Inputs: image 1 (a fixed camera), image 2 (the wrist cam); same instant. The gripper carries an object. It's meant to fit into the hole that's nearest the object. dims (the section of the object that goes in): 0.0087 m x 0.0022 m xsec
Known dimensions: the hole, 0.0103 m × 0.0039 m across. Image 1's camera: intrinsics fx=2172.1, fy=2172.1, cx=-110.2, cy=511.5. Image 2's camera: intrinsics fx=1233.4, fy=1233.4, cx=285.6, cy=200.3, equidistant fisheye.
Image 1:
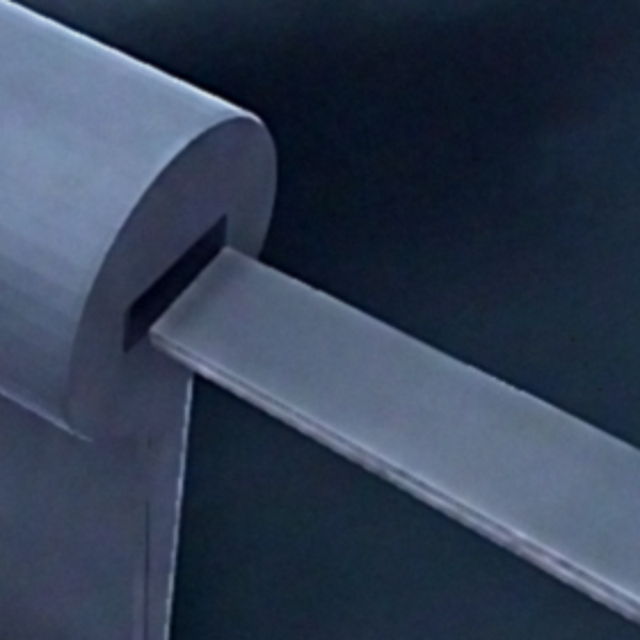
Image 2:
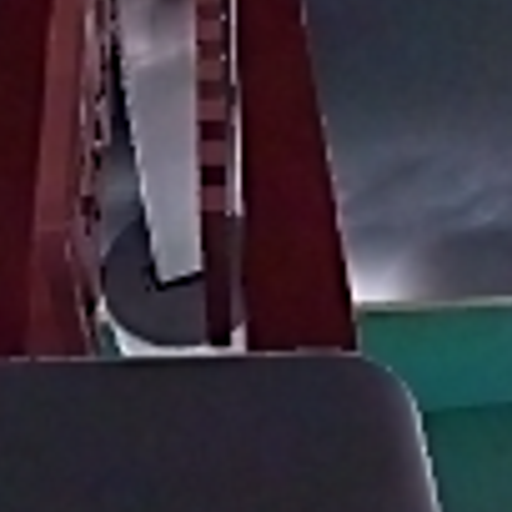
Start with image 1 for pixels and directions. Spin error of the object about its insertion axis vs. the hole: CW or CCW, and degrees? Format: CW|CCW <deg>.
CCW 11
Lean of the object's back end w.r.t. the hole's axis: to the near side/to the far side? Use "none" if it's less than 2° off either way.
near side
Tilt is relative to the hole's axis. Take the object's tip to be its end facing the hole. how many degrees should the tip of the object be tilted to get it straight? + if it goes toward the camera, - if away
+5°
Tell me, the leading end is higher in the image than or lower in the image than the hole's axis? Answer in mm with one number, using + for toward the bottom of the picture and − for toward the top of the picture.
0.3
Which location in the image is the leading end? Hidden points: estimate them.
(189, 295)
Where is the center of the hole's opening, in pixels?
(175, 283)
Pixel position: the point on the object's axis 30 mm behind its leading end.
(590, 512)
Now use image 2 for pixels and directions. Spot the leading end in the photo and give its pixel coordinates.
(187, 267)
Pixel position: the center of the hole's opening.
(184, 272)
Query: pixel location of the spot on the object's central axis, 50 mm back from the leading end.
(166, 42)
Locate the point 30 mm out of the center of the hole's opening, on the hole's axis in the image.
(154, 146)
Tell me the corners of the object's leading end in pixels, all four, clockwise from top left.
(156, 271), (213, 251), (218, 263), (161, 283)
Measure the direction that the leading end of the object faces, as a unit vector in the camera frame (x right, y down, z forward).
[-0.03, 0.51, 0.86]
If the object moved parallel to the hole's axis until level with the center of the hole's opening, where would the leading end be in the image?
(188, 272)
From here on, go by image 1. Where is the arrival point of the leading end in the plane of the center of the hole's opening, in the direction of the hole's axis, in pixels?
(170, 286)
